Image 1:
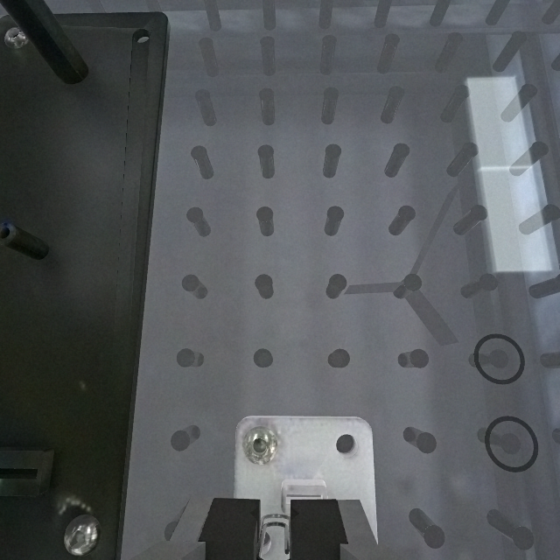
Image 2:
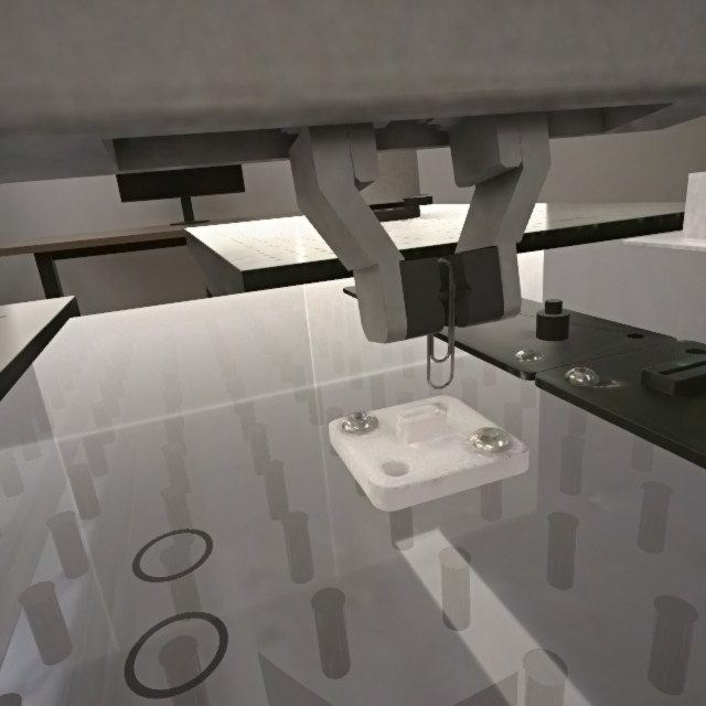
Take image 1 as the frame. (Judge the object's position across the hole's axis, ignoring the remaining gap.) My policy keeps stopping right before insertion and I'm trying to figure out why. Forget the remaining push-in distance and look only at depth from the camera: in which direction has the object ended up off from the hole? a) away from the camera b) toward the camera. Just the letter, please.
a

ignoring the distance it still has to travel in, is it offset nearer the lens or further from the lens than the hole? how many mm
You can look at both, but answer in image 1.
further from the lens, 2.5 mm

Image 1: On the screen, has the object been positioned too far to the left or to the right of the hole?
It has been positioned too far to the left.

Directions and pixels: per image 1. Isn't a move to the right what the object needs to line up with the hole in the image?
Yes

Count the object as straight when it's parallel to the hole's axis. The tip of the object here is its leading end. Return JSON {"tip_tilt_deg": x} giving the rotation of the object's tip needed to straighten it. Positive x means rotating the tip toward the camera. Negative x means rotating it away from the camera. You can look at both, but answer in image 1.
{"tip_tilt_deg": 6}
